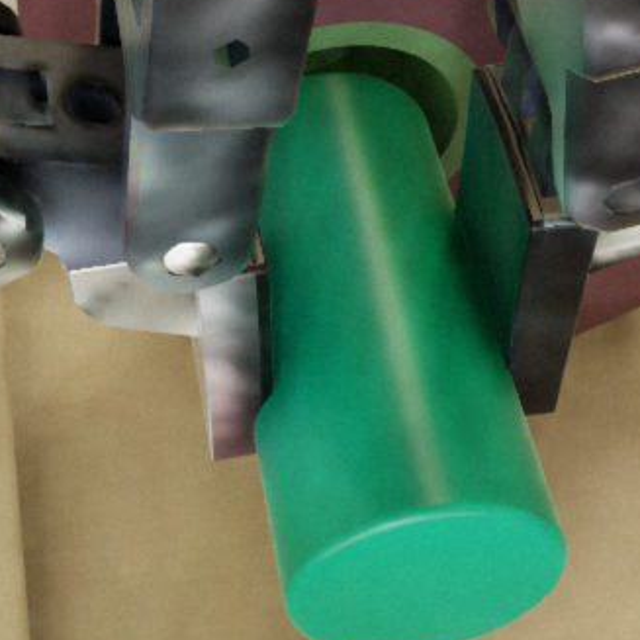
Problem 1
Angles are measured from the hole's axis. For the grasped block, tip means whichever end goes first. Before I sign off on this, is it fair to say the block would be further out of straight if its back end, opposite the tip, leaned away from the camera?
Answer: No
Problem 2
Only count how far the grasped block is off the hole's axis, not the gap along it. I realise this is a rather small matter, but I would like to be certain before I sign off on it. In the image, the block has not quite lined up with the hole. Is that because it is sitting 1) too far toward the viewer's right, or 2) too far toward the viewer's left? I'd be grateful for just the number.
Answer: 2
